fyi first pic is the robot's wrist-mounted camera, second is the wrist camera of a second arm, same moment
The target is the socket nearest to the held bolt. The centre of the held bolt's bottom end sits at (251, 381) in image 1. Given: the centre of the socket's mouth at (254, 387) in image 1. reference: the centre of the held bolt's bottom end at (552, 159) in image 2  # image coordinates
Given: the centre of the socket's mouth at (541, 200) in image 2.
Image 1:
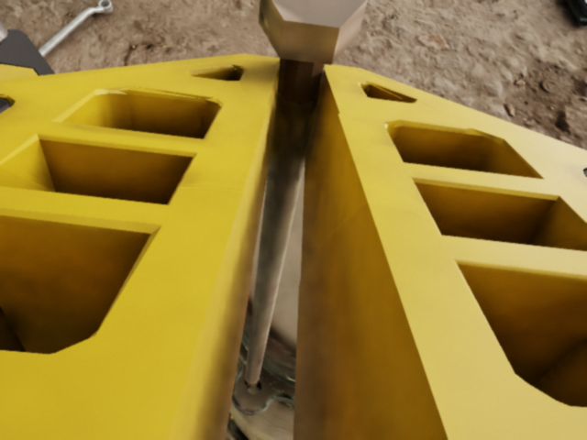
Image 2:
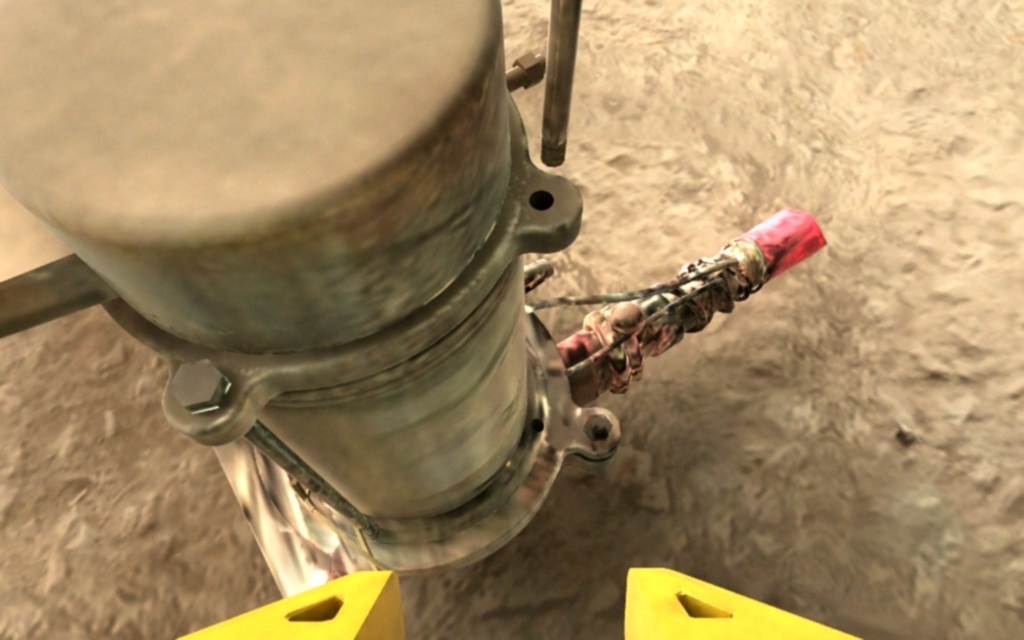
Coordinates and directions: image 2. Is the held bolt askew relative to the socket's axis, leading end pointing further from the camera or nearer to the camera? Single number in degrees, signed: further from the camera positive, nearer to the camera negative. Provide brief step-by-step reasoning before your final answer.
If it were straight, the held bolt would be seen about 39° from end-on
It's seen about 41° from end-on
Its rear end leans 41 - 39 = 2° further from the camera, so its leading end points nearer to the camera
Answer: -2
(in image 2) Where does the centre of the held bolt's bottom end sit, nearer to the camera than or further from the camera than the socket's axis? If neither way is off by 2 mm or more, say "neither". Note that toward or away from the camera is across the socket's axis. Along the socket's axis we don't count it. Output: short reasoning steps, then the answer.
Image 2: leading end at (552, 159), socket at (541, 200)
Image 1: leading end at (251, 381), socket at (254, 387)
Let g be the gap along the axis, d the offset away from image 2's camera, and s the offset to the right in image 2
s ≈ 2.3 mm
In image 2 it looks 8.7 mm out along the axis: 0.59 g + 0.81 d - 0.01 s = 8.7
In image 1 it looks -1.5 mm across the axis (right is positive): 0.92 d - 0.39 s = -1.5
Solving: g = 15.7 mm, d = -0.7 mm
Answer: neither
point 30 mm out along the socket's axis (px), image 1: (256, 367)
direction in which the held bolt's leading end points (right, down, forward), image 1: [-0.10, 0.47, 0.88]
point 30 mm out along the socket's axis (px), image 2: (542, 109)
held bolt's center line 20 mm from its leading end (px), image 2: (558, 88)
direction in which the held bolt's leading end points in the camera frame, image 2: [-0.01, 0.47, 0.88]
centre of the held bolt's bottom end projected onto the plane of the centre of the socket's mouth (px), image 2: (550, 202)
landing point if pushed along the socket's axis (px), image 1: (250, 391)
